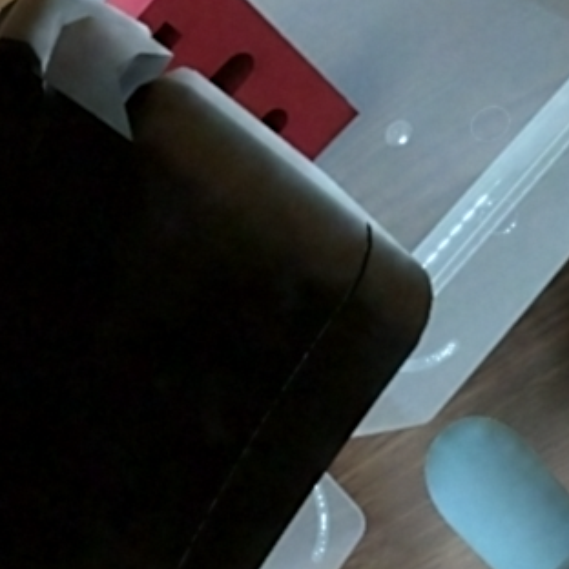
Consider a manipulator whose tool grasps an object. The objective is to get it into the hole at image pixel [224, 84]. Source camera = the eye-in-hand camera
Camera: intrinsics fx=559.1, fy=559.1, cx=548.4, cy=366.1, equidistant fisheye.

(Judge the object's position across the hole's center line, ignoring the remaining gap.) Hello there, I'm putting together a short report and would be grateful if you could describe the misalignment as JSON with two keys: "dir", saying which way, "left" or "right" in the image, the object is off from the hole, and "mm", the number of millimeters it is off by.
{"dir": "left", "mm": 12.8}
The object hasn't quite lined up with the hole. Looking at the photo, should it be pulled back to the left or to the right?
It should be pulled back to the right.
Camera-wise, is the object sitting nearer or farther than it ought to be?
nearer
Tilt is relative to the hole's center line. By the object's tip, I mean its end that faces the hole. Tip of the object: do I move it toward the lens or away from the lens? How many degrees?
Toward the lens, 5°
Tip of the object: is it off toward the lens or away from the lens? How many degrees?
Away from the lens, 5°
